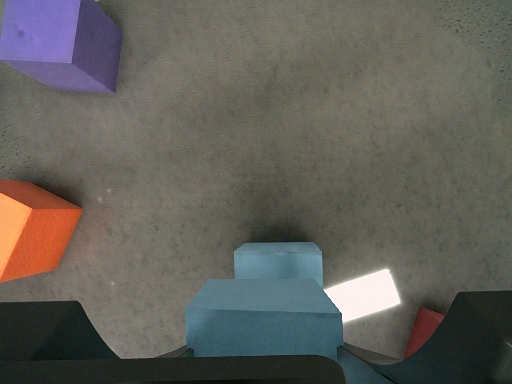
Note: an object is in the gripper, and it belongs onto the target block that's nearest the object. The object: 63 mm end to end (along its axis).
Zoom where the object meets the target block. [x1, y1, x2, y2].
[130, 134, 380, 384]
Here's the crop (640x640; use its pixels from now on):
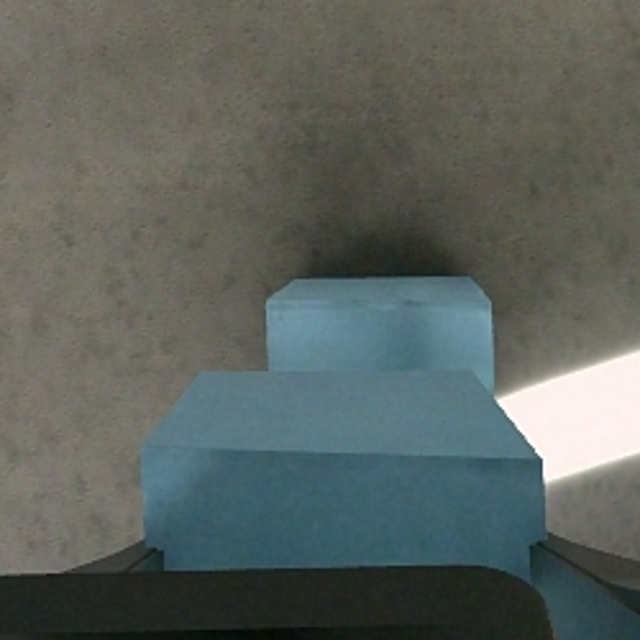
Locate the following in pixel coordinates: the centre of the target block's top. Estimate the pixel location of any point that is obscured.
(381, 423)
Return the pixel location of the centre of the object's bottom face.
(338, 505)
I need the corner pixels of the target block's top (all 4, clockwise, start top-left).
(265, 299), (492, 295), (502, 552), (270, 549)
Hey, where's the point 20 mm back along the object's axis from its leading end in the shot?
(339, 542)
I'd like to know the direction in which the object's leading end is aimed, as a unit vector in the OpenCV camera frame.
[0.01, 0.09, 1.00]
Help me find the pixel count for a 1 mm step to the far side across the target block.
3.9
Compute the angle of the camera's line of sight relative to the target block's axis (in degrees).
15
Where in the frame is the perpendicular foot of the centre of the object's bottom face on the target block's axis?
(377, 464)
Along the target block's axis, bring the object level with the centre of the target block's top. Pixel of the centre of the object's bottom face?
(348, 458)
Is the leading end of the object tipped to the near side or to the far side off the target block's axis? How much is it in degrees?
2 deg to the far side
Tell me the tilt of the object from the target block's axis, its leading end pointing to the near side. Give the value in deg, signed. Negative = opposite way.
-2
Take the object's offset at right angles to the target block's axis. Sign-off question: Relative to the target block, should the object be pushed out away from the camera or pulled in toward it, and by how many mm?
In toward the camera, 10 mm
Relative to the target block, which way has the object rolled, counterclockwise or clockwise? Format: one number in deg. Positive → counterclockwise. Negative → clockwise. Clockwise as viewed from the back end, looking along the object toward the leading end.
0
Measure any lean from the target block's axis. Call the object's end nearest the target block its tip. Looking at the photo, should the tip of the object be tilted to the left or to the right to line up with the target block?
To the right.
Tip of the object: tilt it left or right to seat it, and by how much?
Right by 5°
